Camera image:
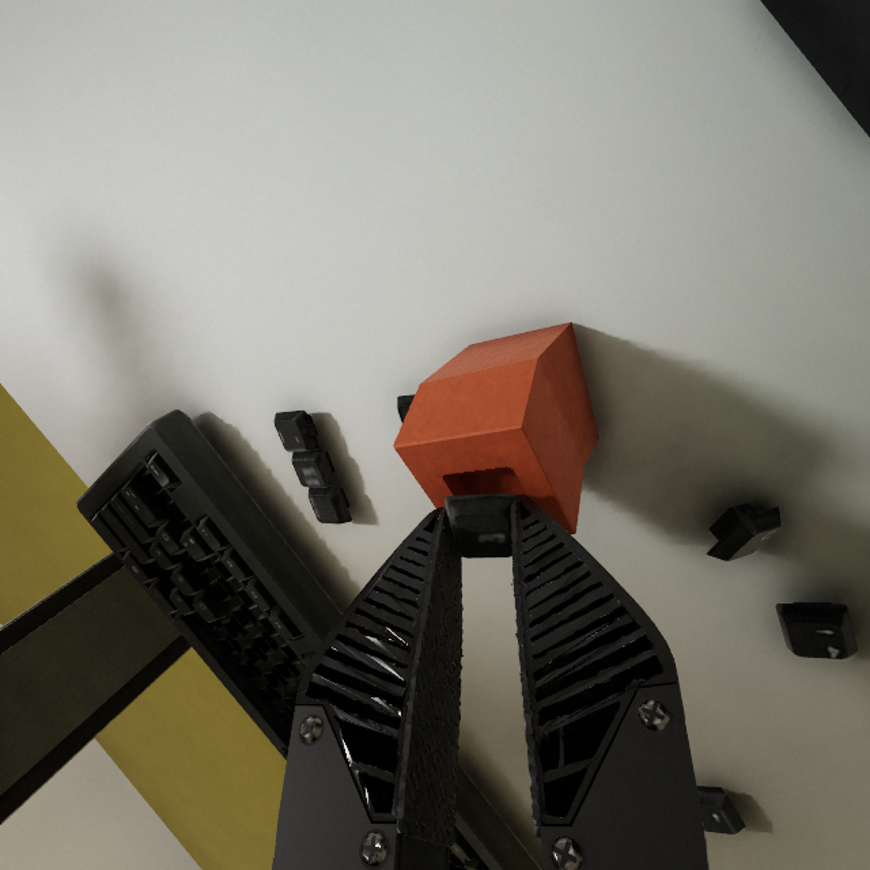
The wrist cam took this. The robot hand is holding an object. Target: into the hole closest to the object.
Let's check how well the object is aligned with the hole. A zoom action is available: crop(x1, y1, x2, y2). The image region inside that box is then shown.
crop(420, 400, 580, 560)
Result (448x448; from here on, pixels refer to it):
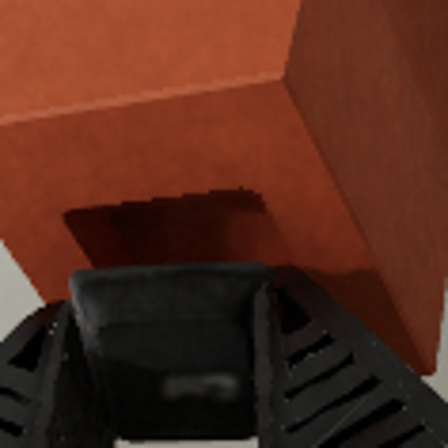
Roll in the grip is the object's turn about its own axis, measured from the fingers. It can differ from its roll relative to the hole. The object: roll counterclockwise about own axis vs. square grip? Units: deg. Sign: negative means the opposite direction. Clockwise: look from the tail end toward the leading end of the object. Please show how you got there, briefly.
Across its leading end, its midline runs from (132, 308) to (241, 305)
Square in the fingers, that would run from (134, 315) to (239, 298)
So it's rolled about 9° clockwise
So: -9
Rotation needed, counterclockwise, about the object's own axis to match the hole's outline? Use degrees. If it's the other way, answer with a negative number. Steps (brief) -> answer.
Across its leading end, its midline runs from (132, 308) to (241, 305)
Matched to the hole, that would run from (136, 319) to (237, 294)
So it's rolled about 14° clockwise
So: 14
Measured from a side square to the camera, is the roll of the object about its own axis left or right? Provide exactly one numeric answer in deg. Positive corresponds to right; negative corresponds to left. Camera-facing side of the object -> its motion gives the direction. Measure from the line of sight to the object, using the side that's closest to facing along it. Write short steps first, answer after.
Across its leading end, its midline runs from (132, 308) to (241, 305)
Square to the camera, that would run from (132, 299) to (241, 314)
So it's rolled about 13° left
So: -13
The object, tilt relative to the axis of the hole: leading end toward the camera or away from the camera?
Away
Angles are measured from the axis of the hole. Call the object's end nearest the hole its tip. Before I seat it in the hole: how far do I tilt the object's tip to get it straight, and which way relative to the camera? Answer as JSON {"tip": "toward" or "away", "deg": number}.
{"tip": "toward", "deg": 14}
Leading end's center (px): (186, 306)
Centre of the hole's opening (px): (195, 270)
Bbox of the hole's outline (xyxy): [56, 185, 333, 343]
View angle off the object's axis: 40°
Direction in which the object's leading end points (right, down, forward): [0.16, -0.53, 0.83]
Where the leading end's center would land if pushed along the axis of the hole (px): (195, 273)
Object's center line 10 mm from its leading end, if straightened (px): (163, 396)
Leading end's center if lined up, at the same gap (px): (187, 303)
